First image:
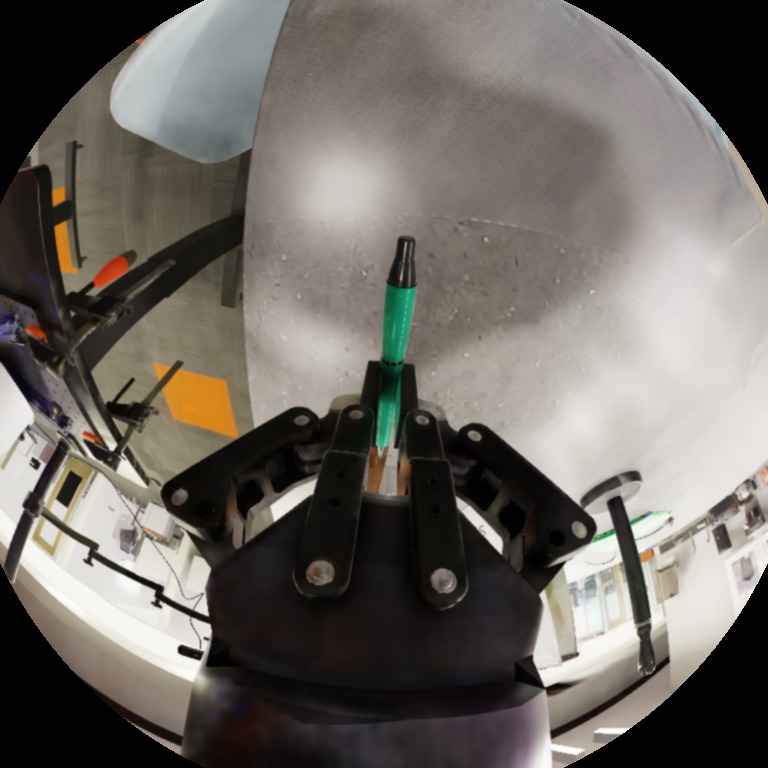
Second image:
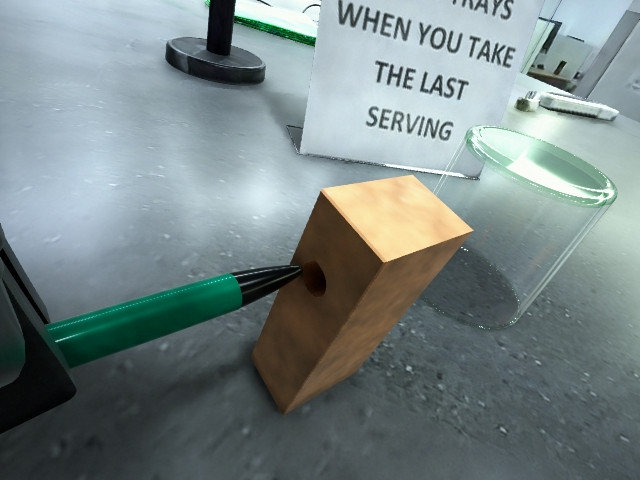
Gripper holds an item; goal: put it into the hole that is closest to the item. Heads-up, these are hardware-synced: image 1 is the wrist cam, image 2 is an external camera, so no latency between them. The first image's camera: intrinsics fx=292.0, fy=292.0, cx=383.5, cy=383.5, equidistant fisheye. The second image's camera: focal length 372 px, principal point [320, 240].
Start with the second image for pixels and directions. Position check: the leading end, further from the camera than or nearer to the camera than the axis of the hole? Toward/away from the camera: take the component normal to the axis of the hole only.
further
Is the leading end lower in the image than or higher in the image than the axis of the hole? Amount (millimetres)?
higher, 3.7 mm
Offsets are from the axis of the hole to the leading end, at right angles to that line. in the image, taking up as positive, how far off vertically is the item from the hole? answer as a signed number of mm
+3.7 mm
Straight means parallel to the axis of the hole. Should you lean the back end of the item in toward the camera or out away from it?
away
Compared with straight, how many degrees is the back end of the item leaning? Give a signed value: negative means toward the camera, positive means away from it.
-2.5°
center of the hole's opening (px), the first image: [369, 461]
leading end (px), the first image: [379, 458]
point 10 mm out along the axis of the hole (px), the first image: [370, 453]
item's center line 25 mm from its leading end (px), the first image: [382, 437]
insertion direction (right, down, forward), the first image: [-0.11, 0.73, 0.68]
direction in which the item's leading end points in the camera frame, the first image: [-0.08, 0.71, 0.70]
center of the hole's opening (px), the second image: [314, 278]
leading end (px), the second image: [298, 270]
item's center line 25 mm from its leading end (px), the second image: [222, 294]
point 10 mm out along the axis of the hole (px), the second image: [285, 288]
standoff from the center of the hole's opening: 0.3 mm
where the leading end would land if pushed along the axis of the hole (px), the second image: [299, 270]
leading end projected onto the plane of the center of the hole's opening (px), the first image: [379, 459]
